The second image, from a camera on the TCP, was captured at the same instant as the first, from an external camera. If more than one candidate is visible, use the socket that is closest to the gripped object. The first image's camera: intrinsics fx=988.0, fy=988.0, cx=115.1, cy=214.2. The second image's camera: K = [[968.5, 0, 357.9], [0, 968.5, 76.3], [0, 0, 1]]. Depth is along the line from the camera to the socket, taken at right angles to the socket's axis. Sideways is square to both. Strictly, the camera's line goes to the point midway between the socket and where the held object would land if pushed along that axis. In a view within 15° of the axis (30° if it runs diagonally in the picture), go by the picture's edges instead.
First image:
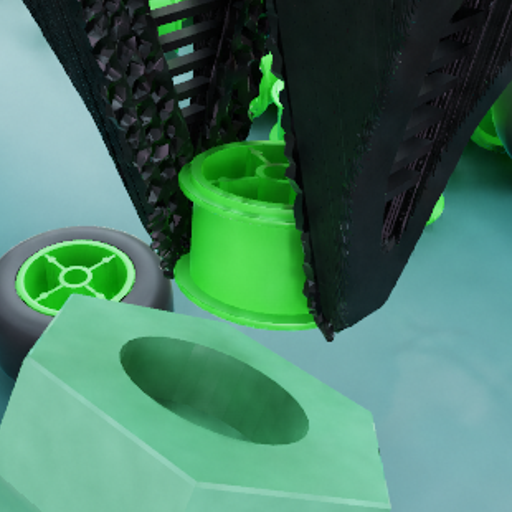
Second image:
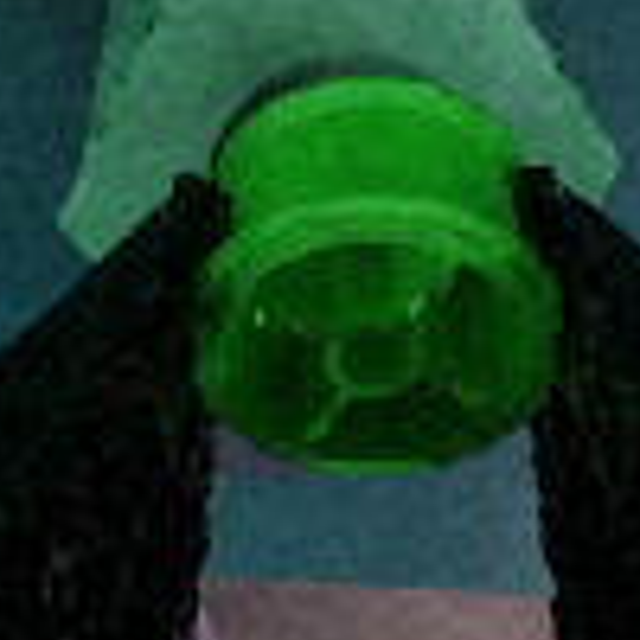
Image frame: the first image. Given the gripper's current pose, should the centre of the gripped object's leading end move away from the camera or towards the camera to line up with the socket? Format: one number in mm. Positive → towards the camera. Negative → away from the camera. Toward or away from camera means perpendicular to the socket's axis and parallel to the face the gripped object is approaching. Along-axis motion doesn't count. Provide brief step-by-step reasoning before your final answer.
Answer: The first image: leading end at (271, 286), socket at (214, 386)
The second image: leading end at (371, 206), socket at (349, 191)
Let g be the gap along the axis, d the offset away from the first image's camera, and s the offset to the right in the first image
s ≈ 2.4 mm
In the first image it looks 20.1 mm out along the axis: 0.93 g + 0.38 d = 20.1
In the second image it looks 2.3 mm out along the axis: 0.34 g - 0.93 d - 0.15 s = 2.3
Solving: g = 19.8 mm, d = 4.4 mm
Answer: 4.4
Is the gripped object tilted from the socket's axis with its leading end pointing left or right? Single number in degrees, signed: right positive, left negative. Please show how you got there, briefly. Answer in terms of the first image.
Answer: Leading end at (271, 286)
20 mm back along its center line: (281, 181)
If it were straight, that would be at (315, 182)
The difference has a component of 31.5 px left
At about 5.96 px/mm, that's 31.5 / 5.96 = 5.3 mm
Its rear end leans asin(5.3 / 20) = 15° that way, so its leading end points right
Answer: 15
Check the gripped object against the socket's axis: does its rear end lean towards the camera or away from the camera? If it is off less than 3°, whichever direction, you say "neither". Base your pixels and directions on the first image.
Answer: towards
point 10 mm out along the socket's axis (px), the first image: (234, 337)
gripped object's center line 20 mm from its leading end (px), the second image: (374, 347)
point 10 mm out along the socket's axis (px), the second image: (359, 218)
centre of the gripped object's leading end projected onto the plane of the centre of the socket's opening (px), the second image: (349, 152)
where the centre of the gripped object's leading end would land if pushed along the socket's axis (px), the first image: (230, 383)
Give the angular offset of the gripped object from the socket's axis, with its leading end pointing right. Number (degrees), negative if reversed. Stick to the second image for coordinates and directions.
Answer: 13
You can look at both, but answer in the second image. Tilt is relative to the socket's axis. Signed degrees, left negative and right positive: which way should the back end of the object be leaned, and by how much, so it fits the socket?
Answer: +13°
